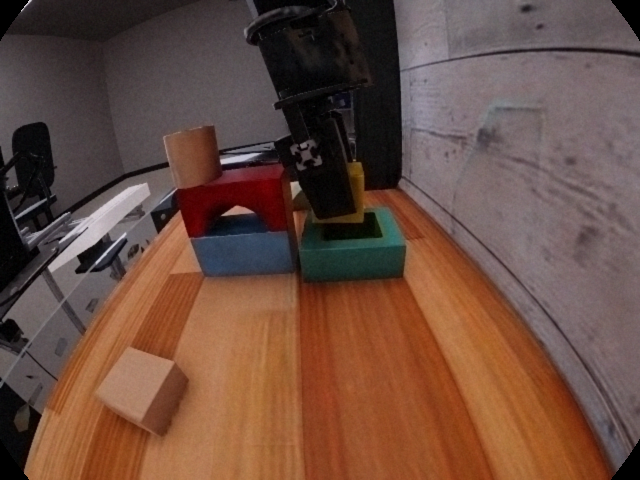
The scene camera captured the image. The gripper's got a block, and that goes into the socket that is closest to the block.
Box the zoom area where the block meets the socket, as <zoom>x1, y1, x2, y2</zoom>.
<zoom>270, 140, 410, 280</zoom>
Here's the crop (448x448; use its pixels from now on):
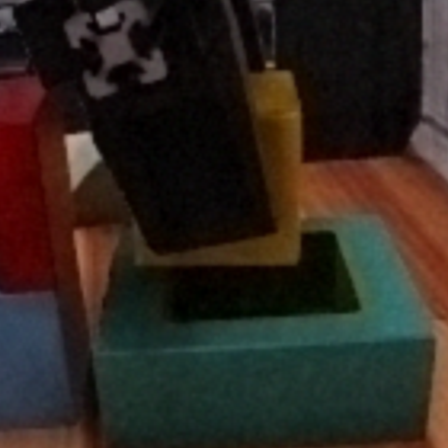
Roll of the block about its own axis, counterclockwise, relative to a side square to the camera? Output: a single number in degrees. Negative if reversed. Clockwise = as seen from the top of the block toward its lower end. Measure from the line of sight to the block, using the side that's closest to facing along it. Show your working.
Across its lower end, its midline runs from [143, 235] to [295, 234]
Square to the camera, that would run from [143, 236] to [295, 232]
So it's rolled about 2° clockwise
Final answer: -2
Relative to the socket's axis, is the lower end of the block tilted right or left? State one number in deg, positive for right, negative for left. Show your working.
Lower end at [219, 234]
10 mm back along its center line: [217, 186]
If it were straight, that would be at [216, 186]
The difference has a component of 1.6 px right
At about 5.29 px/mm, that's 1.6 / 5.29 = 0.3 mm
Its top leans asin(0.3 / 10) = 2° that way, so its lower end points left
Final answer: -2
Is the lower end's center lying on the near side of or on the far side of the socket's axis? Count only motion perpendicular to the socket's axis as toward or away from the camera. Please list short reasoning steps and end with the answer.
Lower end at [219, 234], socket at [256, 272]
Gap along the axis ≈ 3.0 mm
Pushed straight in, it lands at [219, 248]
Its miss has a component of 25.5 px to the far side
Scale that way ≈ 2.33 px/mm
Offset = 25.5 / 2.33 = 10.9 mm
Final answer: far side
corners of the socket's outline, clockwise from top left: [167, 239], [334, 230], [362, 312], [161, 323]
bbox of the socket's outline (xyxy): [161, 230, 362, 323]
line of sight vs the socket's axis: 63°
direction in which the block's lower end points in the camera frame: [0.06, 0.86, 0.51]
